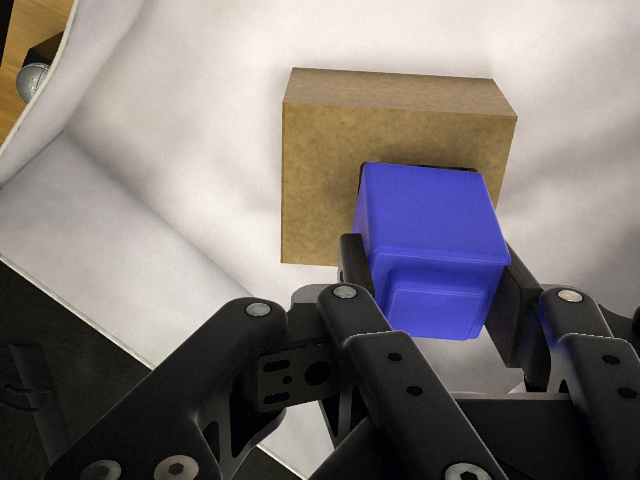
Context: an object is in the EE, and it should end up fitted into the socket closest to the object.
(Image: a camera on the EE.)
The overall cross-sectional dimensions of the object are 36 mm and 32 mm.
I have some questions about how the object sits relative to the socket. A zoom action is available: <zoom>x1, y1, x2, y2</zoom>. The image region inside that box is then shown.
<zoom>280, 110, 540, 370</zoom>
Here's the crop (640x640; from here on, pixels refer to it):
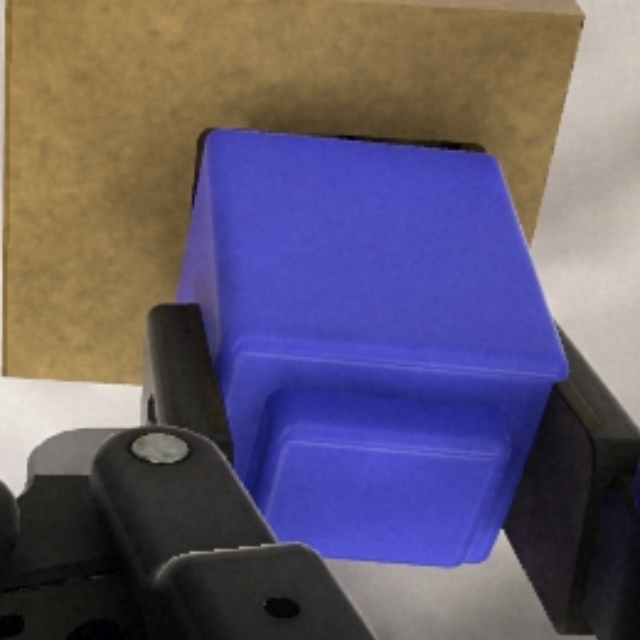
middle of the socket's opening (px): (327, 247)
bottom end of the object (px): (327, 238)
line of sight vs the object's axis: 38°
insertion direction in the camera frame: [0.04, -0.53, 0.84]
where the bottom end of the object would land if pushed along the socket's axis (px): (323, 220)
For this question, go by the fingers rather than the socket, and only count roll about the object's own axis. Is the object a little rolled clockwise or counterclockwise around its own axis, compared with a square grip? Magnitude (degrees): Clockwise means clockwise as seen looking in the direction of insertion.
4° clockwise
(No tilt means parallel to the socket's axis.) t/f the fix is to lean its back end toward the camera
true
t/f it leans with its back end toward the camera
false
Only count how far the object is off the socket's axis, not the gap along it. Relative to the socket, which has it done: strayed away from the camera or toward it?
toward
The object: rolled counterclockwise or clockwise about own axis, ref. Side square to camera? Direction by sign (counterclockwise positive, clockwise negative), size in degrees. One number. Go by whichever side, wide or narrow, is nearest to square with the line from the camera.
-20
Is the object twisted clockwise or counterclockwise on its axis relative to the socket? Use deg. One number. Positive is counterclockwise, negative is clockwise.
-4
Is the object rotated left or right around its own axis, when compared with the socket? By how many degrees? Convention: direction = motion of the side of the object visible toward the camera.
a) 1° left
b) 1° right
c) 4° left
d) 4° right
d
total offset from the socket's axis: 0.4 cm
